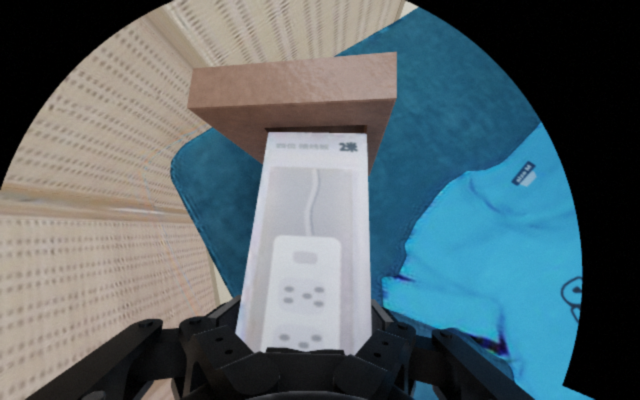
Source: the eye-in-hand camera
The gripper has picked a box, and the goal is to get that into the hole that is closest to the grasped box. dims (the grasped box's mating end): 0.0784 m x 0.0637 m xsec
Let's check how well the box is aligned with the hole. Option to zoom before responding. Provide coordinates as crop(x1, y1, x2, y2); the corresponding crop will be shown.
crop(130, 20, 510, 400)
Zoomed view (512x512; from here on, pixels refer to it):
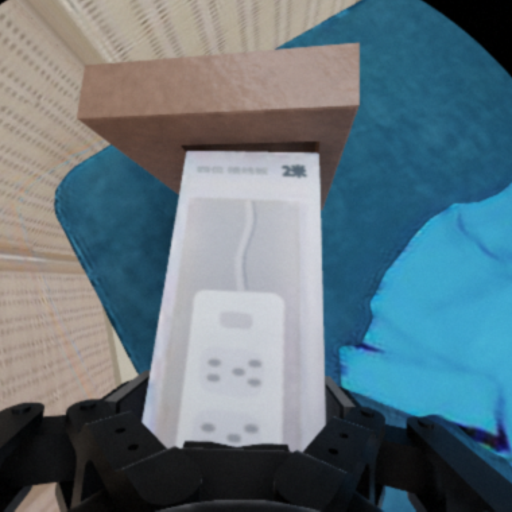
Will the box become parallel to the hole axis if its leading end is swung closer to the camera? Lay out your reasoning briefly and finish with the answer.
If it were straight, the box would be seen about 69° from end-on
It's seen about 58° from end-on
Its rear end leans 69 - 58 = 11° closer to the camera, so its leading end points farther from the camera
Final answer: yes
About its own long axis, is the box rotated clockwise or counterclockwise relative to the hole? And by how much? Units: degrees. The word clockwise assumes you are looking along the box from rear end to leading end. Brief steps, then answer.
Across its leading end, its midline runs from [199, 178] to [311, 181]
Matched to the hole, that would run from [200, 181] to [311, 178]
So it's rolled about 5° clockwise
Final answer: 5° clockwise
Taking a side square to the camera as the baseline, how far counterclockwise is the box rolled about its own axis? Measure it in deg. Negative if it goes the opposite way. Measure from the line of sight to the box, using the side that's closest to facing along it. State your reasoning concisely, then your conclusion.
Across its leading end, its midline runs from [199, 178] to [311, 181]
Square to the camera, that would run from [198, 175] to [310, 184]
So it's rolled about 5° counterclockwise
Final answer: 5
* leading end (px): [254, 180]
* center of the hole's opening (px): [256, 167]
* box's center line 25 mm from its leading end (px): [252, 212]
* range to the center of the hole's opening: 19.6 cm
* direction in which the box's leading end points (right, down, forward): [0.06, -0.95, 0.32]
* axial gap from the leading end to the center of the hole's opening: 9.5 mm
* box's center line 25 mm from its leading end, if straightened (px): [252, 215]
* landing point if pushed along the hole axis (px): [255, 167]
